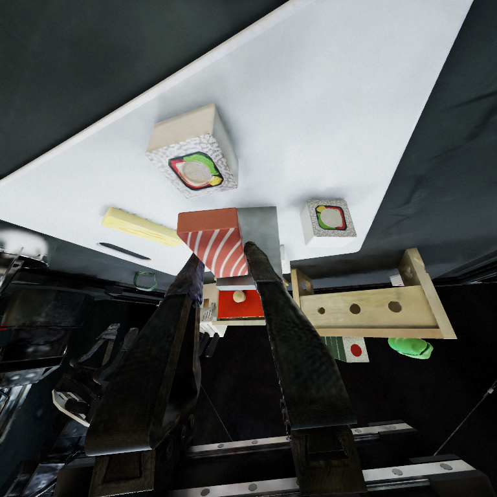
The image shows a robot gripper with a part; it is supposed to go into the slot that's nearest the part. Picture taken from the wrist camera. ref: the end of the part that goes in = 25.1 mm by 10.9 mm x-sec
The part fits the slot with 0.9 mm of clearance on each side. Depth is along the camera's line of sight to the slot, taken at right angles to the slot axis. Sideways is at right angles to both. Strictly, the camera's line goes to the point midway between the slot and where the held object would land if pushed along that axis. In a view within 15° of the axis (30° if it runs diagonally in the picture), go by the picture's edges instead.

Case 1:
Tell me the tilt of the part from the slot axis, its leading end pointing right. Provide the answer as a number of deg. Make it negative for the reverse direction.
0

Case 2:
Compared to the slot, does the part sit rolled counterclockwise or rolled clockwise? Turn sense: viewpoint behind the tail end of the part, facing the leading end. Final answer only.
Counterclockwise

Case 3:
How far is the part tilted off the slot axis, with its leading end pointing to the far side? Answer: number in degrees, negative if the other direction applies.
1

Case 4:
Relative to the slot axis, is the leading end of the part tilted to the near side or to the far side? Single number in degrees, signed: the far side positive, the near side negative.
1
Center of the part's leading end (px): [232, 270]
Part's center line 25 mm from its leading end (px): [227, 259]

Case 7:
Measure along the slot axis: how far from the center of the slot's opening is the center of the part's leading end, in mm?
Unclear from this far: roughly 0 to 9 mm. A closer look would help.
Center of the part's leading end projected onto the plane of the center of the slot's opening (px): [232, 270]
